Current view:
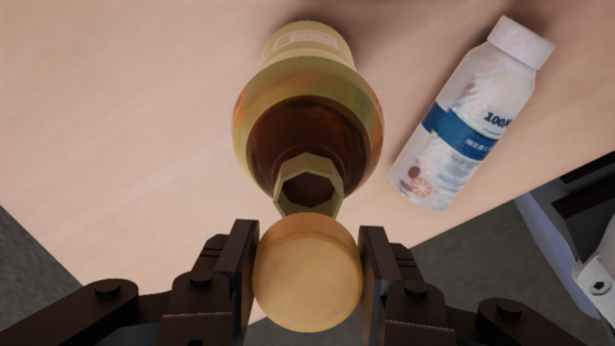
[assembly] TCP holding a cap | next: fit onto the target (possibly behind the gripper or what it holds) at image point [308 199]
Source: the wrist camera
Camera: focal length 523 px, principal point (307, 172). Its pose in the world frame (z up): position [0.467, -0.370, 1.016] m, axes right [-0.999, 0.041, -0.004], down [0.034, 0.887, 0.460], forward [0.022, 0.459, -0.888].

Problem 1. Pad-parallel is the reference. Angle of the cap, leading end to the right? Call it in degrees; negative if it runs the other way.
0

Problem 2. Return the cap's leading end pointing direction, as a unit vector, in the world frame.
[0.01, 0.20, -0.98]

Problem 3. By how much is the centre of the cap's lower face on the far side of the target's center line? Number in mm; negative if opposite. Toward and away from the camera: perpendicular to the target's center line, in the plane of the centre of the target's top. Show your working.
Leading end at (307, 259), target at (308, 199)
Gap along the axis ≈ 35.3 mm
Pushed straight on, it lands at (307, 199)
Its miss has a component of 0.2 px further from the camera
Scale that way ≈ 2.41 px/mm
Offset = 0.2 / 2.41 = 0.1 mm
So: +0.1

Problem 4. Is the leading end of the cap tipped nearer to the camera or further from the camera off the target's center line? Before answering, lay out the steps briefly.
Leading end at (307, 259)
10 mm back along its center line: (307, 274)
If it were straight, that would be at (307, 281)
The difference has a component of 5.7 px nearer to the camera
At about 2.83 px/mm, that's 5.7 / 2.83 = 2.0 mm
Its rear end leans asin(2.0 / 10) = 12° that way, so its leading end points further from the camera
So: Further

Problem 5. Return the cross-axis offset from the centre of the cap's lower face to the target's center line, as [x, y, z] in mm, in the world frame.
[-0.3, -0.1, 0.0]

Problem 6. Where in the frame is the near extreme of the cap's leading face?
(307, 210)

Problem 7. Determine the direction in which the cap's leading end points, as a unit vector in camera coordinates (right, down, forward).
[0.01, -0.27, 0.96]
